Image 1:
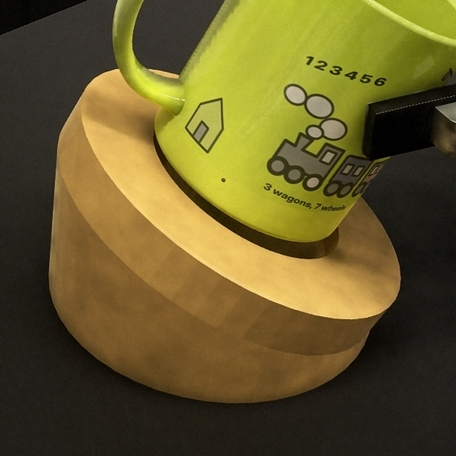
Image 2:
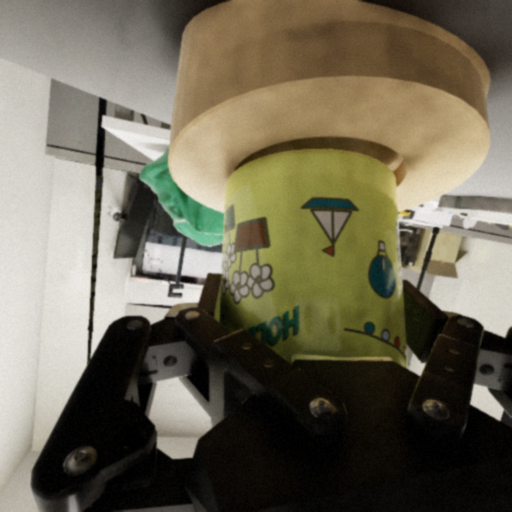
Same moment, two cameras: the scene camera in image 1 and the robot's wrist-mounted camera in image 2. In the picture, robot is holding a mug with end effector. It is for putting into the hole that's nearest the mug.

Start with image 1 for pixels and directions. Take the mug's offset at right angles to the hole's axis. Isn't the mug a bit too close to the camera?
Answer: No

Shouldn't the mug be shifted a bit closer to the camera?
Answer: Yes

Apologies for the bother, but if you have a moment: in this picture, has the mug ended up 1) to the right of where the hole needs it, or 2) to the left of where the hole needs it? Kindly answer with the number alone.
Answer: 2

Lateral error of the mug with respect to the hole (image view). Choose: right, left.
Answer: Left

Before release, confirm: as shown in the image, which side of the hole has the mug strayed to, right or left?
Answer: Left
